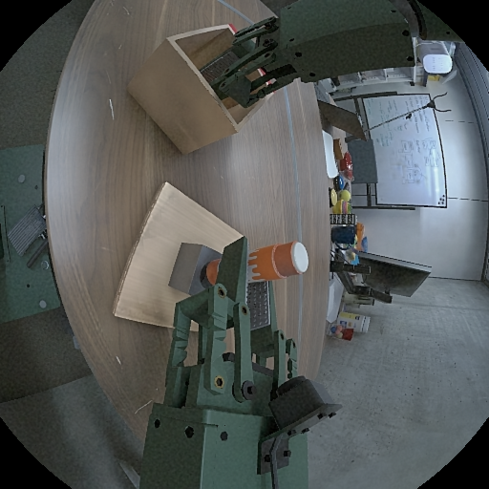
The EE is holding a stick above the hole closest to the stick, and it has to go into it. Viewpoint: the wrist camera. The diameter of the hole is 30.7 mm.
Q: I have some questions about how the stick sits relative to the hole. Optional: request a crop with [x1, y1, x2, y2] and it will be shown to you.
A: [160, 220, 310, 370]
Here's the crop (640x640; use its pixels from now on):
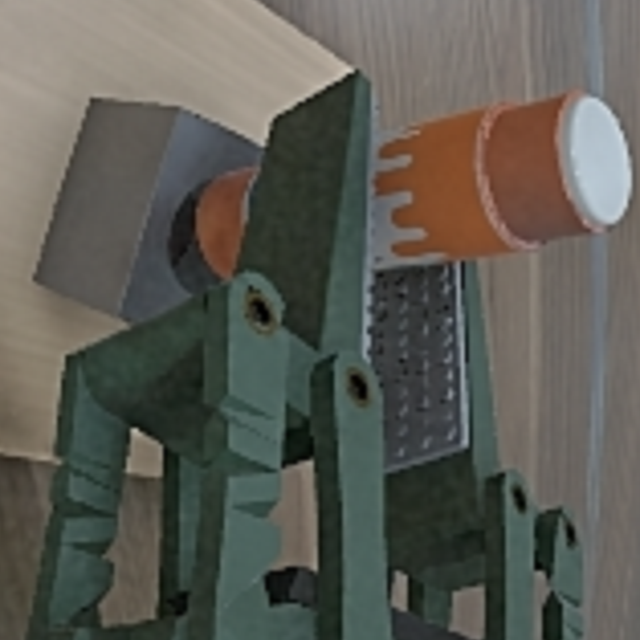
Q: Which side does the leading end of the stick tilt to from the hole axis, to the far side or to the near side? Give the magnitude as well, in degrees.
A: Far side, 5 degrees
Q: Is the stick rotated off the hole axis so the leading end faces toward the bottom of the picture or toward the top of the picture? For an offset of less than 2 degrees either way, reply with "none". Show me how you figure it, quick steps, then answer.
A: Leading end at (240, 228)
50 mm back along its center line: (403, 198)
If it were straight, that would be at (409, 265)
The difference has a component of 63.6 px toward the top of the picture
At about 4.97 px/mm, that's 63.6 / 4.97 = 12.8 mm
Its back end leans asin(12.8 / 50) = 15° that way, so its leading end points toward the bottom of the picture
=> Down
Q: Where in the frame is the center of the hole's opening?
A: (218, 239)
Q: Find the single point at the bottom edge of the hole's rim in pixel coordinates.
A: (204, 300)
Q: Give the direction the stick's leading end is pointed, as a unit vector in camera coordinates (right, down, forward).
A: [-0.74, 0.21, 0.64]
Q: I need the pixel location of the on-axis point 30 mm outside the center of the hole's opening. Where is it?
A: (308, 261)
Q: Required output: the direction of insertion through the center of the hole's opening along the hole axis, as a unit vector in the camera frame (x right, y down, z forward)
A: [-0.77, -0.06, 0.64]
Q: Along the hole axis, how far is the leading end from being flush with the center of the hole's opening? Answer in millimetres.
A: 5.5 mm
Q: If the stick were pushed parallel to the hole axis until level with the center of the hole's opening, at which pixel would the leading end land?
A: (225, 224)
